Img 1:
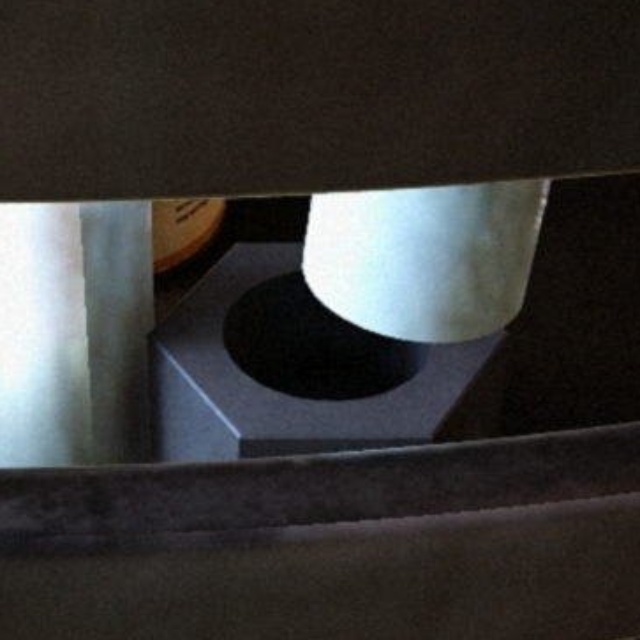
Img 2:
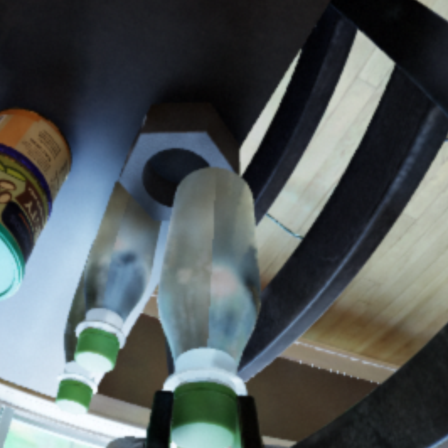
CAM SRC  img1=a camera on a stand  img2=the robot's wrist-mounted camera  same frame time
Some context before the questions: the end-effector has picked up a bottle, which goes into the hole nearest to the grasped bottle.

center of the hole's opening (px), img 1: [328, 332]
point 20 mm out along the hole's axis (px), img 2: [174, 196]
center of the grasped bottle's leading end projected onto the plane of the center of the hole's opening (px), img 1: [405, 387]
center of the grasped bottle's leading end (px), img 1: [413, 276]
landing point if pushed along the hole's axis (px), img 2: [215, 174]
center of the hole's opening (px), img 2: [178, 179]
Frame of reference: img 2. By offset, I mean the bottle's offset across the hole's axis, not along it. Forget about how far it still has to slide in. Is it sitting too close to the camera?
Yes
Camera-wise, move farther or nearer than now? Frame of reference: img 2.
Farther
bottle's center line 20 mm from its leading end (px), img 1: [428, 198]
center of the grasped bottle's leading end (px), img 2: [213, 202]
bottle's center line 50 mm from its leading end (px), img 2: [211, 250]
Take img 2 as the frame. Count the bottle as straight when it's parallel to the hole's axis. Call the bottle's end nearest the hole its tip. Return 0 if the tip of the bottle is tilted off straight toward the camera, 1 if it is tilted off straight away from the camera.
1
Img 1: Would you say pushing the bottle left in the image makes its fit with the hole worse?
No
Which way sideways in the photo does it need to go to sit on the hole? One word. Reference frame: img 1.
left
